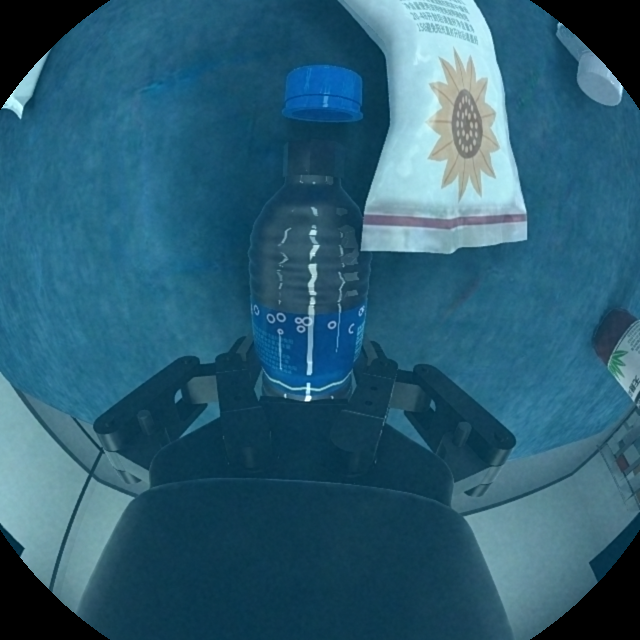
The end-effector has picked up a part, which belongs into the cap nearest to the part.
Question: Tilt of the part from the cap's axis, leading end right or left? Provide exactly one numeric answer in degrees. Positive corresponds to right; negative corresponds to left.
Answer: -1

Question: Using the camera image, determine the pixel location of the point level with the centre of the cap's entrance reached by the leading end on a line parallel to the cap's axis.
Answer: (315, 116)

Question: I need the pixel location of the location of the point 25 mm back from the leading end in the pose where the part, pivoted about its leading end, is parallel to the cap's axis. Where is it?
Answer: (311, 200)

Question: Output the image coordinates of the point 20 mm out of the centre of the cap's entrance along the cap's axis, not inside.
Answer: (319, 160)

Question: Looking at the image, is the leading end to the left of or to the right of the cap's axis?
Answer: left

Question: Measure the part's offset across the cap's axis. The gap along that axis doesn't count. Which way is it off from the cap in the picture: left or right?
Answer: Left

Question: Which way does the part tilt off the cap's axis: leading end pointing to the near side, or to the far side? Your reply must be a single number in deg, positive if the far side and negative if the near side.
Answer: 7

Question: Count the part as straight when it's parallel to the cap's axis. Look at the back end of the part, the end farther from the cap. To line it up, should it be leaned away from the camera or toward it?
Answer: Away

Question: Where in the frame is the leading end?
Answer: (314, 145)

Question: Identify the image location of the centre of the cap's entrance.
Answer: (322, 115)

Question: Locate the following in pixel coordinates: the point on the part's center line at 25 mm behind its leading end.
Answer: (312, 200)

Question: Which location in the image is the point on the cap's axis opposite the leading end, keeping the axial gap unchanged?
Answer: (320, 144)

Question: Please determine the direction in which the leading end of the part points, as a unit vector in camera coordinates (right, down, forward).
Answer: [0.04, -0.90, -0.44]

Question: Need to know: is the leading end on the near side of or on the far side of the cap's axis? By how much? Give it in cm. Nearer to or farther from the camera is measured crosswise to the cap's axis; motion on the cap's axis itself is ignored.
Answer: Unclear from this view: probably between 0.30 cm to the near side and 0.70 cm to the far side. A closer look or another angle would help.

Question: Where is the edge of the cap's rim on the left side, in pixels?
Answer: (291, 114)

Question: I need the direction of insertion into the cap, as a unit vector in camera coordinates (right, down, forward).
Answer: [0.05, -0.84, -0.54]
